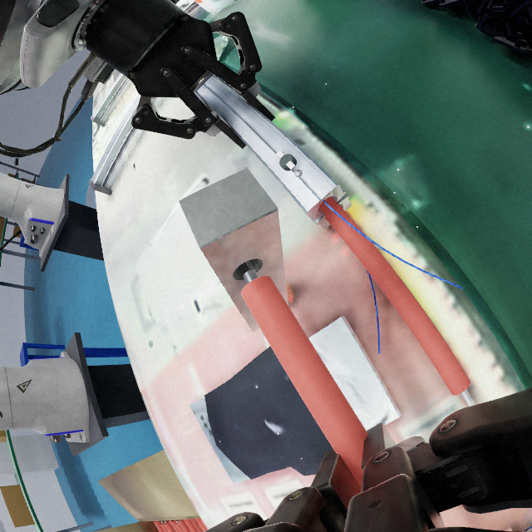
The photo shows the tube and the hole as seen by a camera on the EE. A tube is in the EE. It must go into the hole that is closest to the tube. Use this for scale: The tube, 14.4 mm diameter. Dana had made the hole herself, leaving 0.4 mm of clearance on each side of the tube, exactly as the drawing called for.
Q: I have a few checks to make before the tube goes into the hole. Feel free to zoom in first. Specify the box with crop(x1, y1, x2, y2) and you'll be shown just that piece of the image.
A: crop(180, 220, 340, 380)
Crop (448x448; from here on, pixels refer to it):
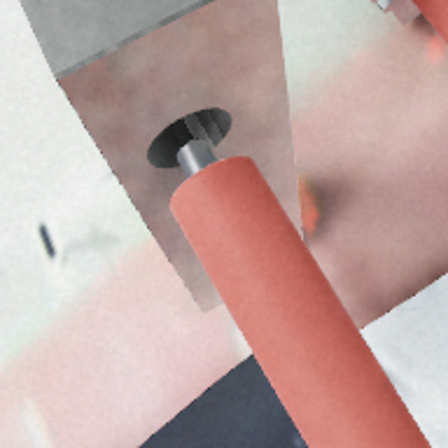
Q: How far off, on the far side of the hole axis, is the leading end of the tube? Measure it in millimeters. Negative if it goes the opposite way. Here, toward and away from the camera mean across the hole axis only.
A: -4.4
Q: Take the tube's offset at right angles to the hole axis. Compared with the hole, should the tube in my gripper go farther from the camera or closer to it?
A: It should go farther from the camera.
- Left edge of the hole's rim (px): [148, 162]
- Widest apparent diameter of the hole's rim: 94 px
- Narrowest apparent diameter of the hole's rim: 44 px
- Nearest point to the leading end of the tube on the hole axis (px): [199, 155]
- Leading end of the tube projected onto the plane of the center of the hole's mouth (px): [179, 129]
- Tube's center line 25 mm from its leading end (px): [271, 285]
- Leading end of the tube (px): [189, 146]
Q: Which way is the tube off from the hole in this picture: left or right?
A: left
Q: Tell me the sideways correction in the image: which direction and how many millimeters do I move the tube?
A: Right, 0.7 mm
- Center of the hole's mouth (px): [190, 139]
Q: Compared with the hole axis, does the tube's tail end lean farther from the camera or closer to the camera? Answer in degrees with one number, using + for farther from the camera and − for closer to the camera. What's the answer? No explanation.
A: 5
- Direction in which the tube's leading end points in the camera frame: [-0.49, -0.79, 0.37]
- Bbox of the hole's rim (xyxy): [146, 108, 232, 168]
